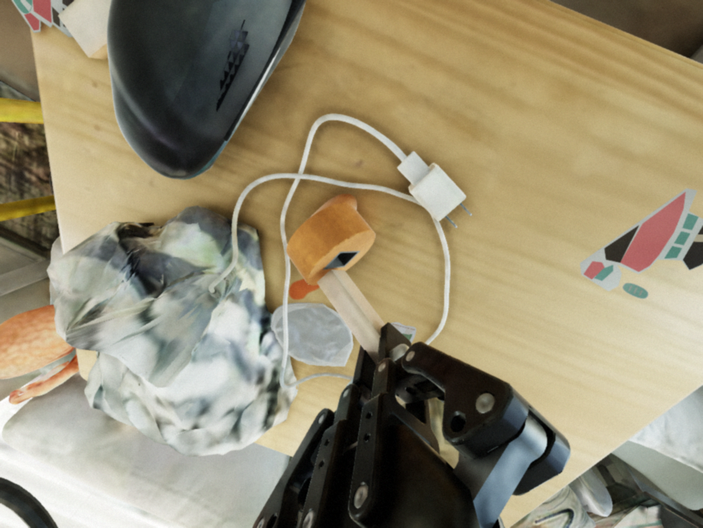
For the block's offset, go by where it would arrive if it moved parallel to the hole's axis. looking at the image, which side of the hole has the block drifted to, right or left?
left

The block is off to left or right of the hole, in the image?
Left

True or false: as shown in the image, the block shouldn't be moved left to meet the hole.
True
